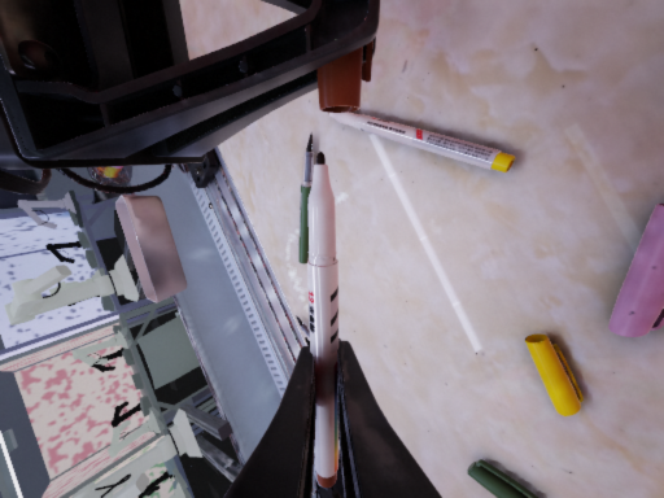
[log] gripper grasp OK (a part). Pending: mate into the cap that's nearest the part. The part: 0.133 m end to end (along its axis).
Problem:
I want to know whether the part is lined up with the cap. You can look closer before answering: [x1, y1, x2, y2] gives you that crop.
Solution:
[190, 70, 400, 280]
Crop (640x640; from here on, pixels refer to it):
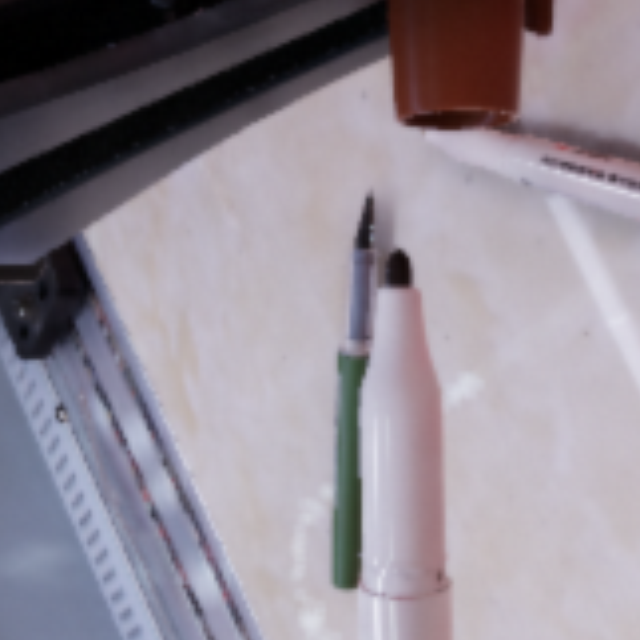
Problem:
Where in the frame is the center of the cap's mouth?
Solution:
[457, 120]
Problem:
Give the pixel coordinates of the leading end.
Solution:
[398, 249]
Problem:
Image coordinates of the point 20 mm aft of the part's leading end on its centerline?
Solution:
[402, 461]
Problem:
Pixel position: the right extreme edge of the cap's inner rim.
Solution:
[511, 119]
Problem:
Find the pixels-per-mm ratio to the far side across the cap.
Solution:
2.0
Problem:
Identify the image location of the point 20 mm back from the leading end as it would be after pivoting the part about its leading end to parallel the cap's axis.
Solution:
[405, 459]
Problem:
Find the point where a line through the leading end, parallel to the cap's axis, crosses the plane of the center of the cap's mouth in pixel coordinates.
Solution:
[394, 124]
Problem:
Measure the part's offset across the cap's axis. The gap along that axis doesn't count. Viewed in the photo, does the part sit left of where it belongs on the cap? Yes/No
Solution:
Yes
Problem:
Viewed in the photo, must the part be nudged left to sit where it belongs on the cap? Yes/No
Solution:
No
